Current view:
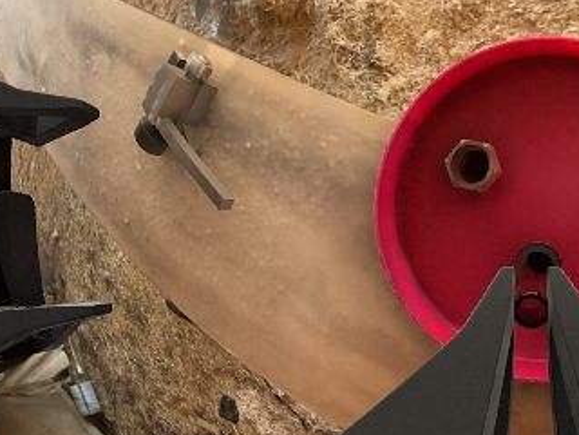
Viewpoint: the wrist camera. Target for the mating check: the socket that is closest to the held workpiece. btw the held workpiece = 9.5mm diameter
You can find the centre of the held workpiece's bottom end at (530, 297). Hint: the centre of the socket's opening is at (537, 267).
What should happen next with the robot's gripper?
Swing the held workpiece's back end 6 deg left, pivoting on its leading end. Move the held workpiece 6.1 mm up in the image. Then slide it straight in.
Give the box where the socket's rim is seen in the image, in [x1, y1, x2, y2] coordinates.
[521, 251, 553, 282]
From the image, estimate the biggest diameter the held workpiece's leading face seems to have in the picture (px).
35
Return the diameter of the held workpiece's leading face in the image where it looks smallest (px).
33
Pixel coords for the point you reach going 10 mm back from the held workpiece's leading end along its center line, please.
(531, 305)
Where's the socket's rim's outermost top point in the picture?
(537, 251)
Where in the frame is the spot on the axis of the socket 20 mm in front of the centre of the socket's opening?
(531, 277)
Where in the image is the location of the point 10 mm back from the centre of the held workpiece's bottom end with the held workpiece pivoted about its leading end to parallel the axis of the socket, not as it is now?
(527, 305)
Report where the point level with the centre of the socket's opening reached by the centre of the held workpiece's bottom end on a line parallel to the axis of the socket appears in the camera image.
(535, 285)
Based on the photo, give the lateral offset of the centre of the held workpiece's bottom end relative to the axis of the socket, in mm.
6.1
